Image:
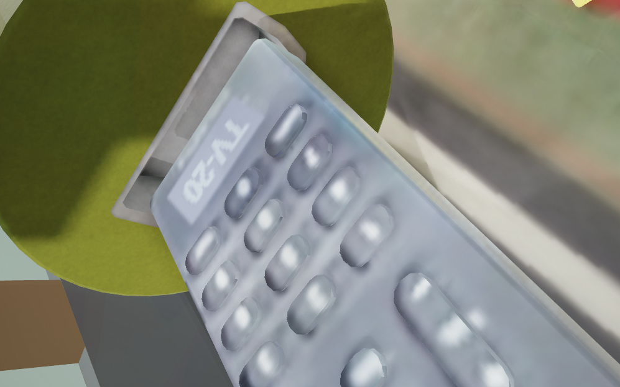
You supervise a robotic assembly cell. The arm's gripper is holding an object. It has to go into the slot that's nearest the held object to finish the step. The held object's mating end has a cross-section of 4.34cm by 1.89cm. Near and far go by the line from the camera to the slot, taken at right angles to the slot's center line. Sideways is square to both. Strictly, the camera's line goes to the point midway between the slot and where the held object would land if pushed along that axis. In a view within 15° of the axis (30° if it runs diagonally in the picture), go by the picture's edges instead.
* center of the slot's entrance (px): (218, 132)
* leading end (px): (235, 138)
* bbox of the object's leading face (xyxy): [147, 36, 309, 215]
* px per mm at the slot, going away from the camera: 3.6

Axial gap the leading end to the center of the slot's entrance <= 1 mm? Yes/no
no
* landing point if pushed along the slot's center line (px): (221, 121)

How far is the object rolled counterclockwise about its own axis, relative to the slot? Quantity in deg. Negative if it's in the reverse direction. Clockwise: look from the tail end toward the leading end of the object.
0

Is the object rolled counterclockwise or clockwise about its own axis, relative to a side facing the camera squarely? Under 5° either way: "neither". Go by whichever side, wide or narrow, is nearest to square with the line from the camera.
counterclockwise

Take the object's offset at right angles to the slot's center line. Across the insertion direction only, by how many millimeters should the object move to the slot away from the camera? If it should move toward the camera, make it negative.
+2 mm
